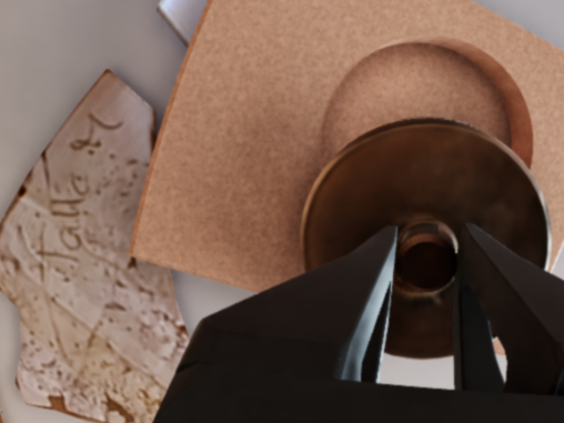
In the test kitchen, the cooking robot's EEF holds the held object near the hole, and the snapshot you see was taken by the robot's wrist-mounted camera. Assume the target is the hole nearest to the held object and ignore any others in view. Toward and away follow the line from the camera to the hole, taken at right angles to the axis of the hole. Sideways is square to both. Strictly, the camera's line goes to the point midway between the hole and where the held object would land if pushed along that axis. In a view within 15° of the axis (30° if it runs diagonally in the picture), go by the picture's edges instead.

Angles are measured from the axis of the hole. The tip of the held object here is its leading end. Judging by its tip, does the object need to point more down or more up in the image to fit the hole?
down

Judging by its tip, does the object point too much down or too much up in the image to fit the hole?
up

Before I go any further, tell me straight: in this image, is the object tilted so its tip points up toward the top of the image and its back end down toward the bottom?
Yes

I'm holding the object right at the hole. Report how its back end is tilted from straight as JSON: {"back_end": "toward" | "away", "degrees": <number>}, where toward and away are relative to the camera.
{"back_end": "toward", "degrees": 14}

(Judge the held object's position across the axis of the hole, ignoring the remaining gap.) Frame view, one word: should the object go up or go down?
up
